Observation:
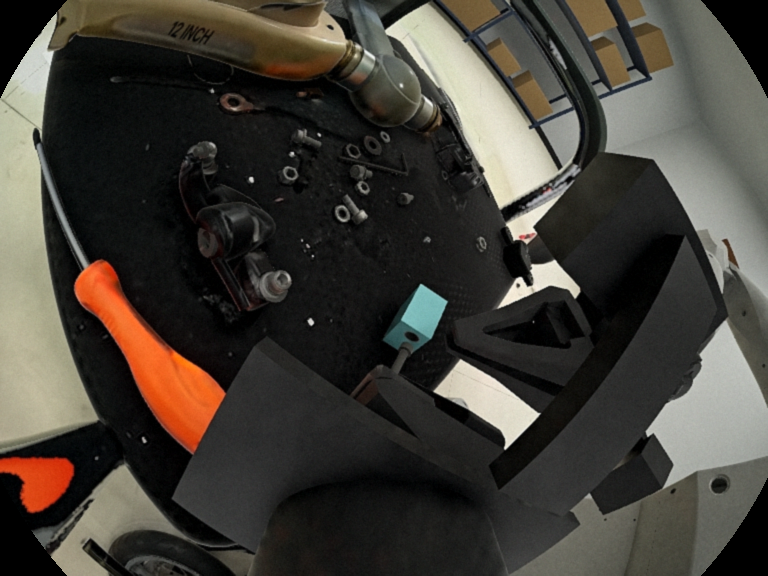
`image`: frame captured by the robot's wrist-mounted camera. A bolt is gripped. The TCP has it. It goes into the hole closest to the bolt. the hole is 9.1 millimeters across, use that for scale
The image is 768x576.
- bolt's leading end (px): [407, 346]
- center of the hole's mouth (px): [411, 336]
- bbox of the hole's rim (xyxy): [404, 332, 418, 341]
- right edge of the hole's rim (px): [418, 340]
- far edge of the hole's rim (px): [410, 340]
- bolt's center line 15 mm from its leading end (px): [397, 364]
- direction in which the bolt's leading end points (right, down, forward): [0.41, -0.53, 0.74]
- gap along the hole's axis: 8.1 mm
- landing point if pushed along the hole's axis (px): [413, 335]

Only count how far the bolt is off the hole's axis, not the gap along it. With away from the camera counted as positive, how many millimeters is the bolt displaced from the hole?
-2.0 mm

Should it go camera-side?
No.

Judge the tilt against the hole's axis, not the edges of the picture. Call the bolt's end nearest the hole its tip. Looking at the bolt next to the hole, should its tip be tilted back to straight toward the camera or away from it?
Its tip should be tilted back toward the camera.

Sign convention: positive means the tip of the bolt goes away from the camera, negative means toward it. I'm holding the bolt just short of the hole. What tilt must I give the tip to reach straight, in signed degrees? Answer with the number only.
-12
